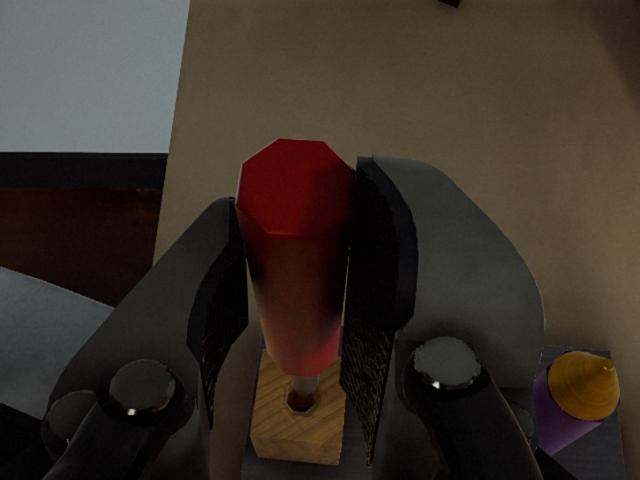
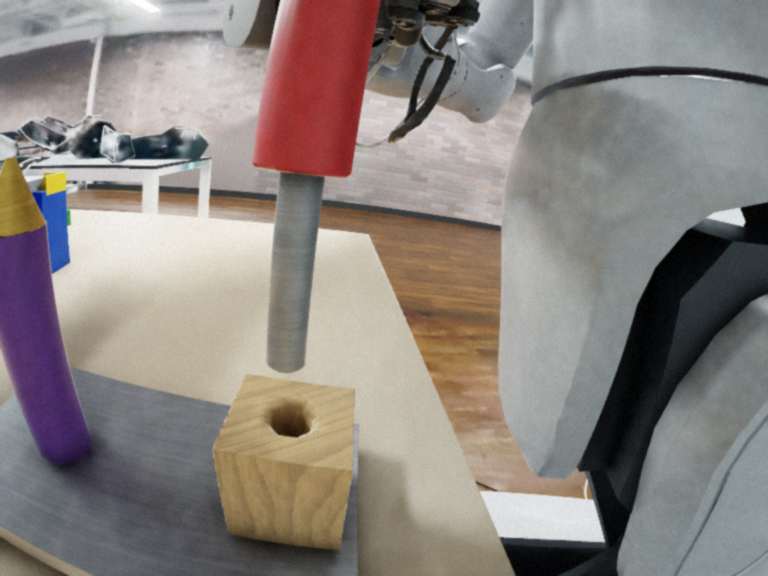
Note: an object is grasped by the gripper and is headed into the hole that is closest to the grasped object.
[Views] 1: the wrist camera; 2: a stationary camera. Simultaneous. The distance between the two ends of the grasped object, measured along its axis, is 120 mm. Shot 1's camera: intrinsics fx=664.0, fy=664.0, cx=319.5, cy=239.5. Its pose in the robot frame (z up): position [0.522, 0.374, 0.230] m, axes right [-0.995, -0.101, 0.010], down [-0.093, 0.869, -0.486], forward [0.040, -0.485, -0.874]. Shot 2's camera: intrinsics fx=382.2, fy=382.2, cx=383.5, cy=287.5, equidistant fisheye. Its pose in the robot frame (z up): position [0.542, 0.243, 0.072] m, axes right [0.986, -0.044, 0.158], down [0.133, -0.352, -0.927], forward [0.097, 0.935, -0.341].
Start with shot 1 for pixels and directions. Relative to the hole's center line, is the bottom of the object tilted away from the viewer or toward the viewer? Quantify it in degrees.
Away, 3°
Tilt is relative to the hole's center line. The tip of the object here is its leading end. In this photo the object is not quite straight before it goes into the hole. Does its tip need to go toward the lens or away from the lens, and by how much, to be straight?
Toward the lens, 3°
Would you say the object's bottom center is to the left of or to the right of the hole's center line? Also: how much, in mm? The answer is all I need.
Right, 1.8 mm
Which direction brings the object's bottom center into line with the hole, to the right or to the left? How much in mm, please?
Left, 1.8 mm
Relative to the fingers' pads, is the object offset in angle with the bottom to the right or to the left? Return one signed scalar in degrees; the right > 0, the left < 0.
1
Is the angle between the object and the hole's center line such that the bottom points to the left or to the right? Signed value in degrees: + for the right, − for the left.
0
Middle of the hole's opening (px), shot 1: (300, 395)
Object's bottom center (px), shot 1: (305, 381)
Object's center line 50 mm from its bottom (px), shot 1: (303, 330)
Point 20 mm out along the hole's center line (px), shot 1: (299, 376)
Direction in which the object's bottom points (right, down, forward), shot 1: [-0.01, 0.44, 0.90]
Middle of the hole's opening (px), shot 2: (291, 416)
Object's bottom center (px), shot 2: (285, 364)
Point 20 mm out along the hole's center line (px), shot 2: (294, 344)
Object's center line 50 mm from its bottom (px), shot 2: (310, 120)
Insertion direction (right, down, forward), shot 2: [-0.16, 0.93, 0.34]
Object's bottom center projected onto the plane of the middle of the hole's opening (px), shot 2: (283, 416)
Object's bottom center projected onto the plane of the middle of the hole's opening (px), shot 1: (305, 394)
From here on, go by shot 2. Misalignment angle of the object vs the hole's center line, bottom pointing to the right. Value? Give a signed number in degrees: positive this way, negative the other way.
0
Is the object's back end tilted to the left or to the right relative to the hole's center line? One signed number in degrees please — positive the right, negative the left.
0
